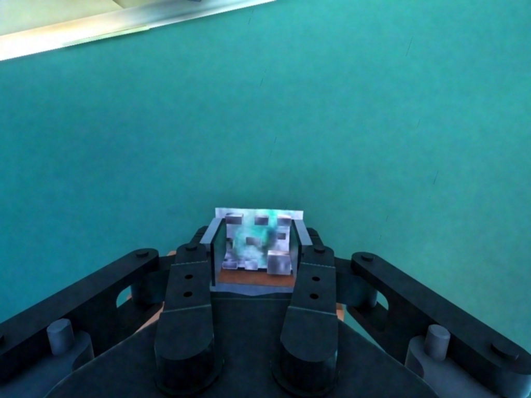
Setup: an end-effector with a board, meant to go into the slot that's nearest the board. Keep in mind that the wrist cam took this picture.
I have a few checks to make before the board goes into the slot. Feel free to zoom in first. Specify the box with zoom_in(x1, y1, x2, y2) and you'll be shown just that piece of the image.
zoom_in(150, 160, 370, 380)
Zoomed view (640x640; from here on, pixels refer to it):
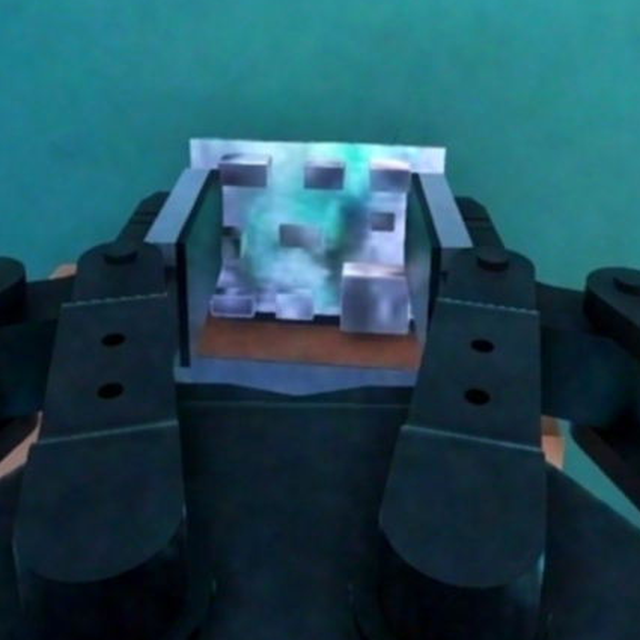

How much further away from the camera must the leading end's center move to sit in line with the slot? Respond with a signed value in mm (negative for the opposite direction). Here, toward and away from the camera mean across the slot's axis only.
8.0

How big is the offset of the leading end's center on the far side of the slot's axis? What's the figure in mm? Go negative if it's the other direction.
-8.0

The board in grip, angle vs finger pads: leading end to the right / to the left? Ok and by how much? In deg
0.0°

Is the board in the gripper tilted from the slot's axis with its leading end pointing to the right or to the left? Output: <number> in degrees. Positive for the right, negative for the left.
0.7

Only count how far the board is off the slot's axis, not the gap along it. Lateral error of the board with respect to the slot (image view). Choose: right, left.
Left

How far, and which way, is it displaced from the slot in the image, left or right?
3.5 mm left
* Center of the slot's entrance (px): (329, 311)
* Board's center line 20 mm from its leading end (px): (314, 233)
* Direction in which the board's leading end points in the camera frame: [-0.02, 0.97, 0.24]
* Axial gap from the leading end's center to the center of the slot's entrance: 1.8 mm
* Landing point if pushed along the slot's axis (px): (312, 329)
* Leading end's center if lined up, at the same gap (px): (329, 304)
